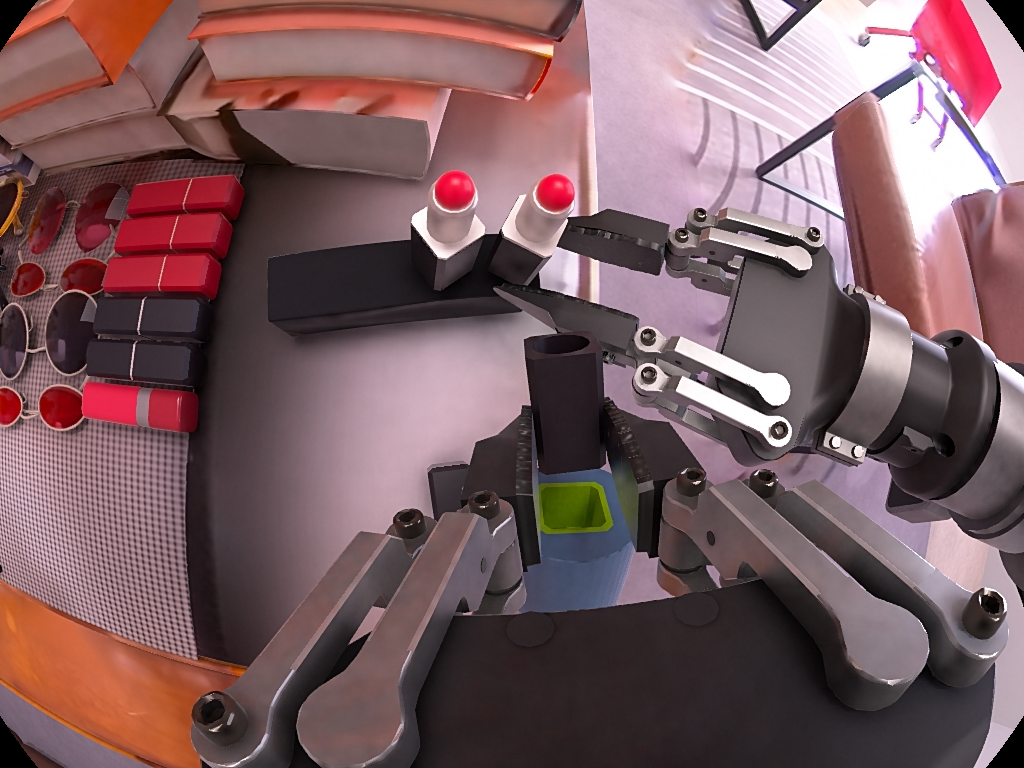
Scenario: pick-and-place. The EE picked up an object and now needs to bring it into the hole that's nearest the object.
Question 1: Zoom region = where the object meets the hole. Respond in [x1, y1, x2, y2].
[380, 330, 690, 640]
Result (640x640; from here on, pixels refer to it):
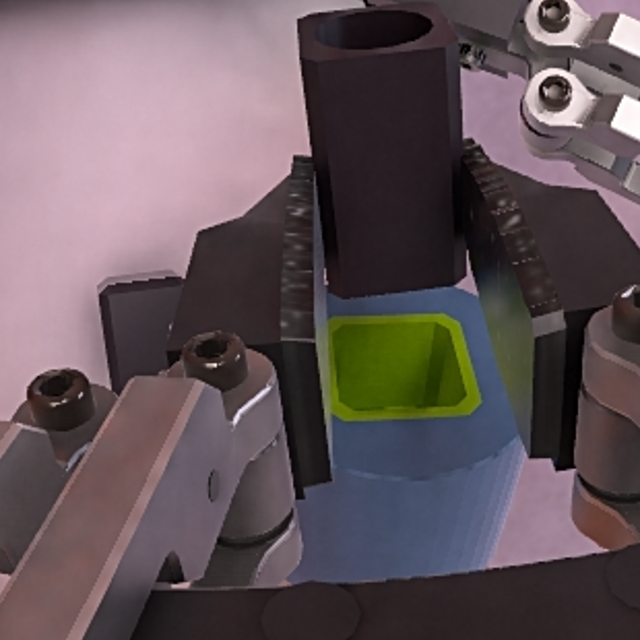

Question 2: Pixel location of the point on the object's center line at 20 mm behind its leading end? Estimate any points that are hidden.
x=383, y=150

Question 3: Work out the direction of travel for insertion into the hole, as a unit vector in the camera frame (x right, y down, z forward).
[0.00, 0.89, 0.46]

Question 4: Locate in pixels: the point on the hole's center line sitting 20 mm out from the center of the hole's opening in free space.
x=407, y=276

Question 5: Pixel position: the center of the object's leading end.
x=392, y=264

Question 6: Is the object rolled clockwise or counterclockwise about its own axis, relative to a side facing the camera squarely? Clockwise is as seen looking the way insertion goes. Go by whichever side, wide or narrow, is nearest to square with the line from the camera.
Counterclockwise

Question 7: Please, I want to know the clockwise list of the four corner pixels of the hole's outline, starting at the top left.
x=330, y=324, x=447, y=321, x=469, y=405, x=339, y=411

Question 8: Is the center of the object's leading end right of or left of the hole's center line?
Left

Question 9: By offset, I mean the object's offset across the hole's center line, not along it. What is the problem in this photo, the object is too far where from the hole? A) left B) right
A

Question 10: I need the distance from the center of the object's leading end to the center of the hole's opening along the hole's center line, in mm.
25.8

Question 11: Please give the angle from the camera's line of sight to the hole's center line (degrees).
46.4

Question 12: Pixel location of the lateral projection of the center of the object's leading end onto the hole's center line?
x=410, y=248

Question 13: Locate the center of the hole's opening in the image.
x=397, y=363

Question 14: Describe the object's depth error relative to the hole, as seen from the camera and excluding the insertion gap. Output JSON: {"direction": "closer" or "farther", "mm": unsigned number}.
{"direction": "closer", "mm": 4.8}

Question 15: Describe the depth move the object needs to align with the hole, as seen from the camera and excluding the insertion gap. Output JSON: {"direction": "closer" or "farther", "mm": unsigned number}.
{"direction": "farther", "mm": 4.8}

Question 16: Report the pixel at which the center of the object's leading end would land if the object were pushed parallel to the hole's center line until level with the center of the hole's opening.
x=380, y=380

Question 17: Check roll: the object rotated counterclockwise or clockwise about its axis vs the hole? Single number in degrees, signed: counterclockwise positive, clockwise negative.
-1.0

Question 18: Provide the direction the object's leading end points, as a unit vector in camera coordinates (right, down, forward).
[0.13, 0.91, 0.39]

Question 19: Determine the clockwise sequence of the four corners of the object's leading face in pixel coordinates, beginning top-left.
x=326, y=238, x=443, y=224, x=465, y=292, x=333, y=308

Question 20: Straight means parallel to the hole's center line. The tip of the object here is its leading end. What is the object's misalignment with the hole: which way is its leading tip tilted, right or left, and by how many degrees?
Right, 8.0 degrees

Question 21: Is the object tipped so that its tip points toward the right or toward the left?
Its tip points toward the right.

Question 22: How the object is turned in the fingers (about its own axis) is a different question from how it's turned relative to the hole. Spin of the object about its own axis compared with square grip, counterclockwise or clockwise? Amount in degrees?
1.3° counterclockwise

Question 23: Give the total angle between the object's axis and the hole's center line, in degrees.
8.4
